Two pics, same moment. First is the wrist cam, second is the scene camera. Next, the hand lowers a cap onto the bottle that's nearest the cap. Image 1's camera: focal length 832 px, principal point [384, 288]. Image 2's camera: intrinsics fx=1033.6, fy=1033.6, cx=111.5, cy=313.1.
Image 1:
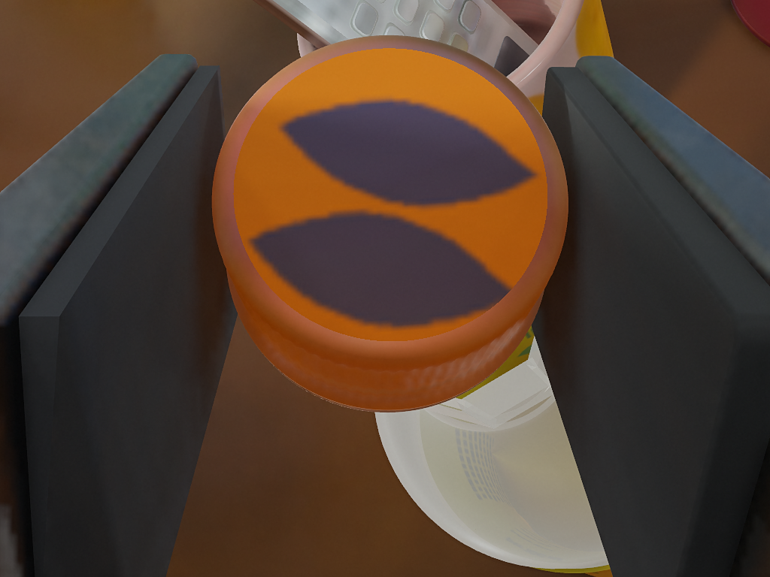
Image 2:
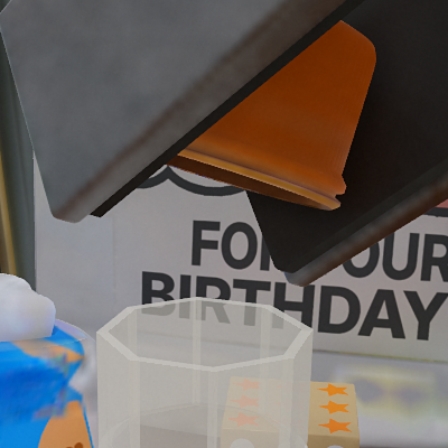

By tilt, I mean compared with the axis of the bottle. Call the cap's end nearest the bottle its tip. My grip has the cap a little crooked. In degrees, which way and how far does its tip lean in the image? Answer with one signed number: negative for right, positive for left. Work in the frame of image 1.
22°
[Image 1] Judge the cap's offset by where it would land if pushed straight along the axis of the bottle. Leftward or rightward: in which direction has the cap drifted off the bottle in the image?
Leftward
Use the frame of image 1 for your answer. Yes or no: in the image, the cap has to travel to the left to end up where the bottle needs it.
No
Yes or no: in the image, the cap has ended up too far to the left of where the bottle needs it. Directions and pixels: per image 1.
Yes
